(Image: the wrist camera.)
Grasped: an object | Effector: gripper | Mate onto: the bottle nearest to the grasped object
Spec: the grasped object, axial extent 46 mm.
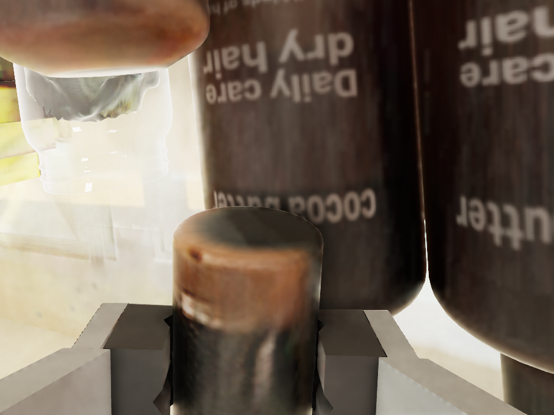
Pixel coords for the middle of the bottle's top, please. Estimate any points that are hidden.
(110, 72)

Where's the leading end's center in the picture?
(247, 227)

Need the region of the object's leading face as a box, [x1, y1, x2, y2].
[172, 203, 323, 260]

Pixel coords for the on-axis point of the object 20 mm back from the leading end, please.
(244, 327)

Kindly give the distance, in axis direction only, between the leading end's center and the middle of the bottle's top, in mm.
31 mm

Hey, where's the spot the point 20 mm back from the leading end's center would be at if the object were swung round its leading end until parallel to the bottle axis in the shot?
(258, 331)

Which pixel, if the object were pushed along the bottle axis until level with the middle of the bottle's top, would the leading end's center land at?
(231, 55)

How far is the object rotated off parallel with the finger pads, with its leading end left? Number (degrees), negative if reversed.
-1

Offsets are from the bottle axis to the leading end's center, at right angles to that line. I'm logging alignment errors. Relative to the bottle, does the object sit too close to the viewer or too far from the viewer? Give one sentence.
It sits too close to the viewer.

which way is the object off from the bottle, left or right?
right

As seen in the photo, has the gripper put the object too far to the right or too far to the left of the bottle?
It has put it too far to the right.

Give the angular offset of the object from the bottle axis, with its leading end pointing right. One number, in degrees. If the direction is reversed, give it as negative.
6

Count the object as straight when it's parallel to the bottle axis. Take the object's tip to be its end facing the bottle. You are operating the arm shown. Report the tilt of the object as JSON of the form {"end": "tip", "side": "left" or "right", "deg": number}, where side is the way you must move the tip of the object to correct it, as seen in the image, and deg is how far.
{"end": "tip", "side": "left", "deg": 6}

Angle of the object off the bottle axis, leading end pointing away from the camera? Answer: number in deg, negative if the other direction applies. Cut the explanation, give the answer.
-5

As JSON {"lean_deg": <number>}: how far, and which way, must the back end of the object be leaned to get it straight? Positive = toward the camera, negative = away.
{"lean_deg": 5}

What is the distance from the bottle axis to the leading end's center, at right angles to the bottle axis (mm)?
27 mm
